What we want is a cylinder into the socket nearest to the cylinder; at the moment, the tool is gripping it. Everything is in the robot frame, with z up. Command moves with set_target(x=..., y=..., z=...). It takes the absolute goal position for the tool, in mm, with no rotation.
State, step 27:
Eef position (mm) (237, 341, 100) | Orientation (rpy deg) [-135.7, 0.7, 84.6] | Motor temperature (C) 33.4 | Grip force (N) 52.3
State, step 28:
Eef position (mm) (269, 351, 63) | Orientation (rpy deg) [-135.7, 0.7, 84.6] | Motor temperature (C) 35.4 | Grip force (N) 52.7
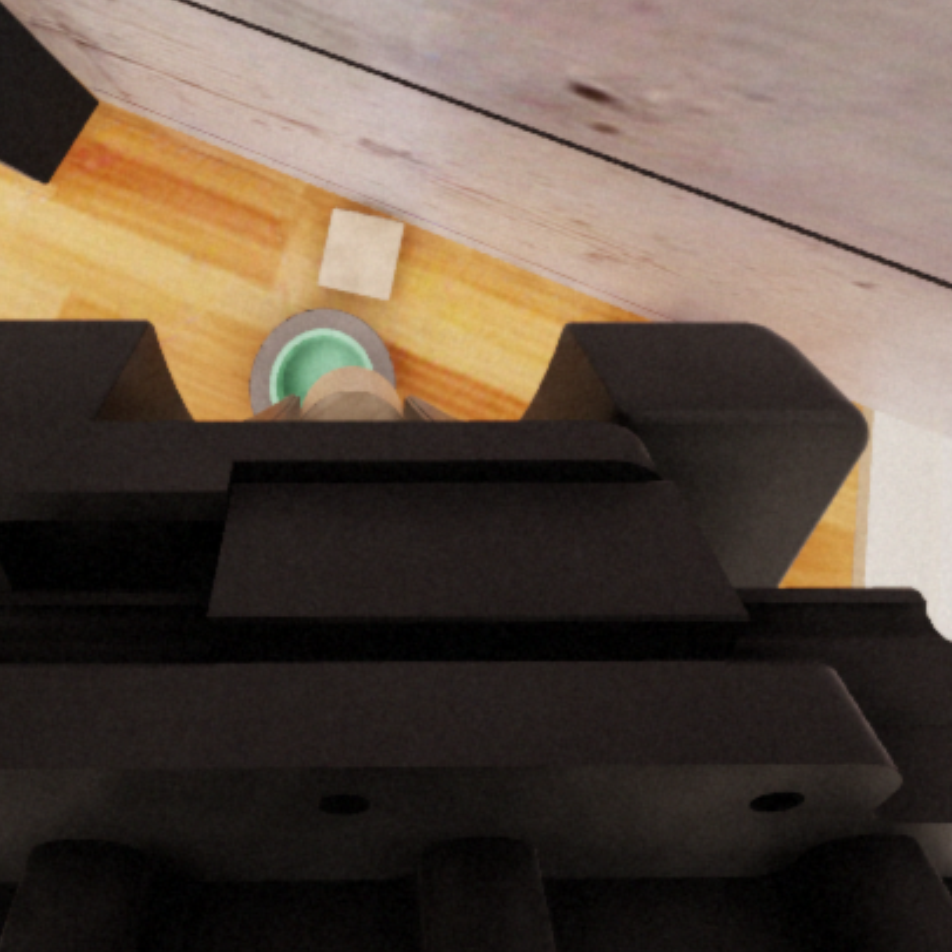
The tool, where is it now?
(269, 351, 63)
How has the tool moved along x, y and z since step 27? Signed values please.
(32, 10, -37)
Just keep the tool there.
set_target(x=269, y=351, z=63)
